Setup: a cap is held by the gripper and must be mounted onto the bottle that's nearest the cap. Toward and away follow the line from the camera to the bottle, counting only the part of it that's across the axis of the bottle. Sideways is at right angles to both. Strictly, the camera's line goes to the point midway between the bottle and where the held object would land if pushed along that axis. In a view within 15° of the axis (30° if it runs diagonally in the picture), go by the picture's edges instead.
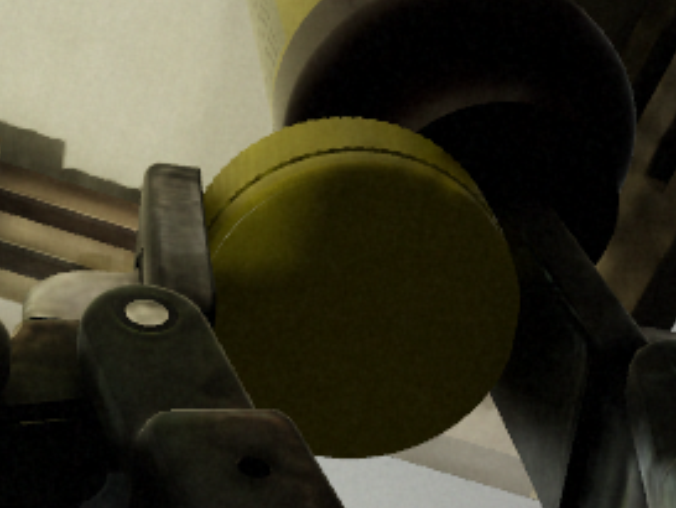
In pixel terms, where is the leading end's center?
[338, 262]

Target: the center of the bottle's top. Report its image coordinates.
[493, 214]

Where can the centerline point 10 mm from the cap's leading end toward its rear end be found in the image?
[349, 300]

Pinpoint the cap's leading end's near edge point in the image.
[283, 126]

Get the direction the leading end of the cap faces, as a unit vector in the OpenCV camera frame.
[0.02, -0.28, 0.96]

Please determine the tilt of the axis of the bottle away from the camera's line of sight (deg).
32 deg

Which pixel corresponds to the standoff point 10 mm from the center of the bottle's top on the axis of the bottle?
[514, 254]

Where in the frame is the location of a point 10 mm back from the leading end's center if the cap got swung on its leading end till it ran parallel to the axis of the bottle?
[349, 306]

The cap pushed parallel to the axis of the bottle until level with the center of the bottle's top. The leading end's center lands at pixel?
[333, 244]

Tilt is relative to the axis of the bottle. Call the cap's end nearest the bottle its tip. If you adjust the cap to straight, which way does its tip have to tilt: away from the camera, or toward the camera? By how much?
Toward the camera, 4 degrees

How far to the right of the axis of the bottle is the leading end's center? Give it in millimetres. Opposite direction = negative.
-20.8

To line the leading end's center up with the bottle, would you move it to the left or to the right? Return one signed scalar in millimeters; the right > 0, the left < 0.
20.8

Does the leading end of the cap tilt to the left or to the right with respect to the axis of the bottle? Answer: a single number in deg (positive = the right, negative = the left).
-2
